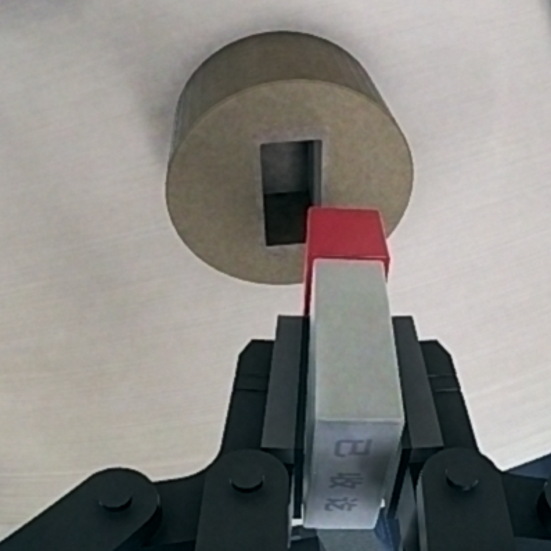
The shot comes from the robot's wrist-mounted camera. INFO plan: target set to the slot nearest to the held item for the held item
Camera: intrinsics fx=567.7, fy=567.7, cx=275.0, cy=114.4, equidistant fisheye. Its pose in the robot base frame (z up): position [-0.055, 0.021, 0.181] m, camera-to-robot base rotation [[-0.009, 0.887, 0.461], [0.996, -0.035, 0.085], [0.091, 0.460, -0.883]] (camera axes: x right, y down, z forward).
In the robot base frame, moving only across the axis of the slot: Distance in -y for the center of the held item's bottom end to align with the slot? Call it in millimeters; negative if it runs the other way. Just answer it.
7.8
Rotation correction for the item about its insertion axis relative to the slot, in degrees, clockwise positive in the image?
-4
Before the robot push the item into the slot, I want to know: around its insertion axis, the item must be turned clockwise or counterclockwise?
Counterclockwise
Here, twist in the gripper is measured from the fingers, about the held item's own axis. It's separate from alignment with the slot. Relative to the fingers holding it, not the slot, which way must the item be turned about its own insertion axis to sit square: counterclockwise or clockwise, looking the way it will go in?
Counterclockwise
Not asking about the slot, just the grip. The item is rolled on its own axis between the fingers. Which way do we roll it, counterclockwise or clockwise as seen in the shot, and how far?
Counterclockwise, 2°
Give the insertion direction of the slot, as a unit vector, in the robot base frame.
[0.00, 0.00, -1.00]
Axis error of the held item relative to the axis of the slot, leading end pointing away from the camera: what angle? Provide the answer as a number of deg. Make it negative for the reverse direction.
12
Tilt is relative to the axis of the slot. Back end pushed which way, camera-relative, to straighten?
Away from the camera.
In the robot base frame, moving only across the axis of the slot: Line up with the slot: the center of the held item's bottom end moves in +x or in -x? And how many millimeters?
0.3 mm +x
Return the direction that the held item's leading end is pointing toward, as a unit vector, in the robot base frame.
[0.17, 0.15, -0.97]
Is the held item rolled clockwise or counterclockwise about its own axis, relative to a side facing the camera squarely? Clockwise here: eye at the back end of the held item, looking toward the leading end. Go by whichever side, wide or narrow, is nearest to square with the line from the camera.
clockwise
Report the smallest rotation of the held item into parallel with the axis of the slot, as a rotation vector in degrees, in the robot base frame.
[-9, 10, 0]
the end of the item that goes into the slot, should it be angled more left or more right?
left
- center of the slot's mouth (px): (292, 196)
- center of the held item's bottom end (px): (338, 273)
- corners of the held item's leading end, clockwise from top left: (308, 206), (380, 209), (364, 331), (300, 329)
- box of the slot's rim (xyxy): [259, 138, 322, 246]
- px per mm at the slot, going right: 3.3
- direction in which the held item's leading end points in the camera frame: [0.06, -0.30, 0.95]
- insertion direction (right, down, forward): [-0.09, -0.46, 0.88]
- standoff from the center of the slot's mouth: 35.5 mm
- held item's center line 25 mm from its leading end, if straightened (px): (357, 348)
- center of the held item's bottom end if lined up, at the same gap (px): (308, 276)
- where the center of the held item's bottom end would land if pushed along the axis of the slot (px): (317, 194)
